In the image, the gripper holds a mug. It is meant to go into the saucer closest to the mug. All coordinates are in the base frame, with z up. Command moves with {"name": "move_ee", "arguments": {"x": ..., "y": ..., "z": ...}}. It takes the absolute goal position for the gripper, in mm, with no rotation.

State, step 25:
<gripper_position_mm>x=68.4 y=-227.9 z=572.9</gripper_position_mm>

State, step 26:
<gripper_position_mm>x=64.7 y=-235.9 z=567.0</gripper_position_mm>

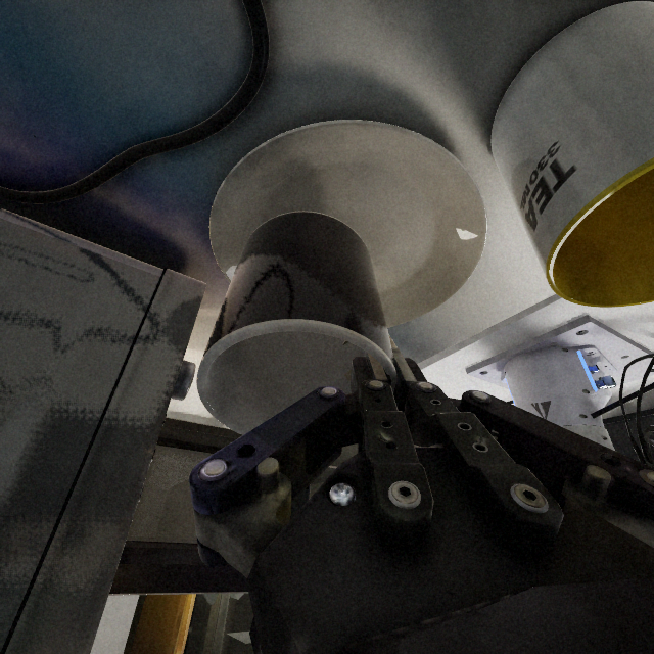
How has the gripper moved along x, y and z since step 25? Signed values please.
x=-3.7 y=-8.0 z=-5.9

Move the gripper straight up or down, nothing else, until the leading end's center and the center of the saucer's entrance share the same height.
{"name": "move_ee", "arguments": {"x": 64.7, "y": -235.9, "z": 548.0}}

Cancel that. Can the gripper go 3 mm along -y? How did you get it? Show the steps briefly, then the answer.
Now at x=64.7 y=-235.9 z=567.0
Move by x=0.0 y=-3.0 z=0.0
x: 64.7 + 0.0 = 64.7
y: -235.9 - 3.0 = -238.9
z: 567.0 + 0.0 = 567.0
=> {"name": "move_ee", "arguments": {"x": 64.7, "y": -238.9, "z": 567.0}}
